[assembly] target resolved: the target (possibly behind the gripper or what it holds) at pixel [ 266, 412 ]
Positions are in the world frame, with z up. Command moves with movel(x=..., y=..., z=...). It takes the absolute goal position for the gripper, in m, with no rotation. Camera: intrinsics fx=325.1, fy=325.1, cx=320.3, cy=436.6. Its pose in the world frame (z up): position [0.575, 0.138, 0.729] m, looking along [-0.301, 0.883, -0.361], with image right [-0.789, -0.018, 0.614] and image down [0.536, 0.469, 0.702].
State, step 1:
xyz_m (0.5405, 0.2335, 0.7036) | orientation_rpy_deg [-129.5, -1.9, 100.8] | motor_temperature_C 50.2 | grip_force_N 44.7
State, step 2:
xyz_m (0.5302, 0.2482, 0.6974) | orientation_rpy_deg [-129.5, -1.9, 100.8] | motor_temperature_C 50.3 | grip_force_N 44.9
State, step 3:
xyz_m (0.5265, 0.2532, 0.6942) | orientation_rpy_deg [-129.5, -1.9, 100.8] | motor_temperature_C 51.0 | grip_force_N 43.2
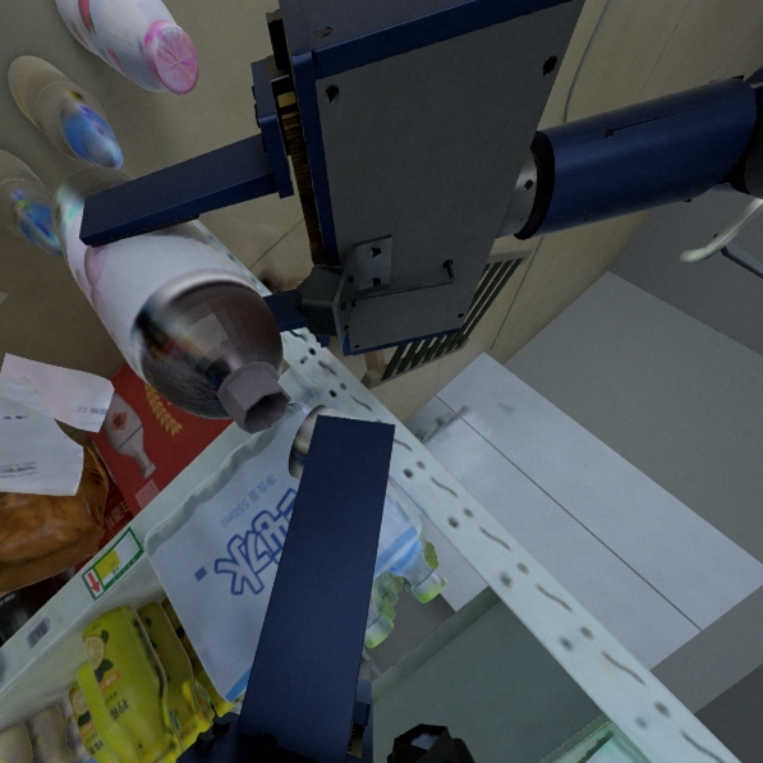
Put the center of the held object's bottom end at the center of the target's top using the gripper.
movel(x=0.5322, y=0.2560, z=0.6701)
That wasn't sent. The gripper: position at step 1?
(0.5405, 0.2335, 0.7036)
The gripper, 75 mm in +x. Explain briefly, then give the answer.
Now at (0.5265, 0.2532, 0.6942)
Move by (0.0750, 0.0000, 0.0000)
x: 0.5265 + 0.0750 = 0.6015
y: 0.2532 + 0.0000 = 0.2532
z: 0.6942 + 0.0000 = 0.6942
Final answer: movel(x=0.6015, y=0.2532, z=0.6942)
